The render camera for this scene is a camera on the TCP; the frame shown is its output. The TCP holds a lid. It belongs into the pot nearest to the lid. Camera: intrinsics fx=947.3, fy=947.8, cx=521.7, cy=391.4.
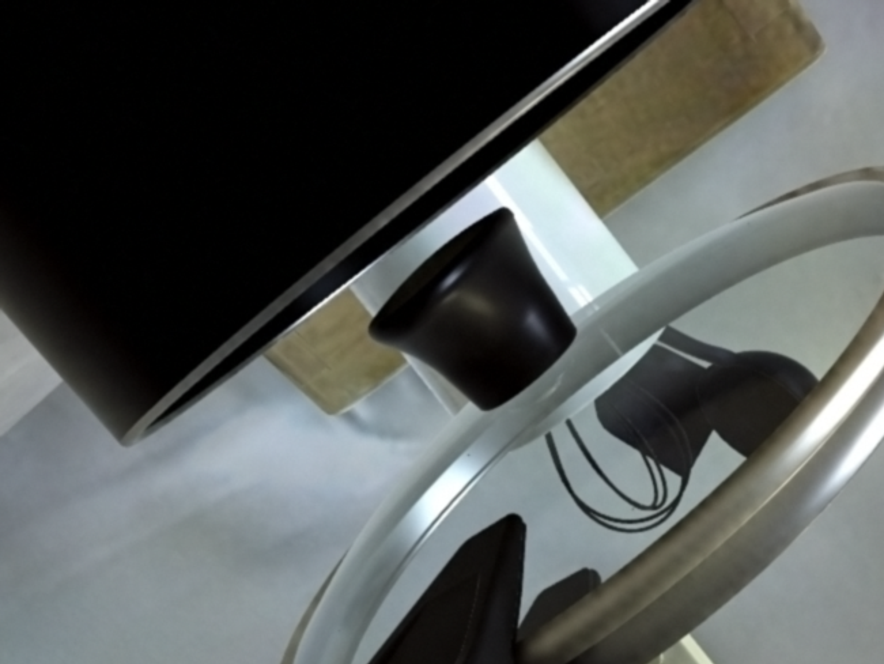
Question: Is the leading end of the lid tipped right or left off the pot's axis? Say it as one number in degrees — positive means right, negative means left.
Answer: -2
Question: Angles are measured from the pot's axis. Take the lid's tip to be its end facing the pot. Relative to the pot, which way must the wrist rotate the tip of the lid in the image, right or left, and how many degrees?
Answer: Right, 2 degrees
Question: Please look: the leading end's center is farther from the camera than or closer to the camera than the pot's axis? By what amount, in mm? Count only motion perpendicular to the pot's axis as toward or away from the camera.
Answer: Can't tell exactly from this view: probably between 24.0 mm closer and 4.0 mm farther. A closer look or another angle would help.
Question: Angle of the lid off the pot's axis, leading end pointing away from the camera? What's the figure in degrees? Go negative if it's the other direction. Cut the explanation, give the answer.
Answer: -1
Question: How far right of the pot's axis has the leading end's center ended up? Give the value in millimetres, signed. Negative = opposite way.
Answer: -11.5
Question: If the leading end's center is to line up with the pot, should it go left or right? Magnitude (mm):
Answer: 11.5 mm right
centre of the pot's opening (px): (452, 193)
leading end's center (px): (431, 255)
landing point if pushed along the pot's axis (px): (409, 227)
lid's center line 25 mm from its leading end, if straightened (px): (505, 348)
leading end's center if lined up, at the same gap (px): (474, 221)
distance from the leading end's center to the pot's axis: 11.6 mm
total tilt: 2 degrees
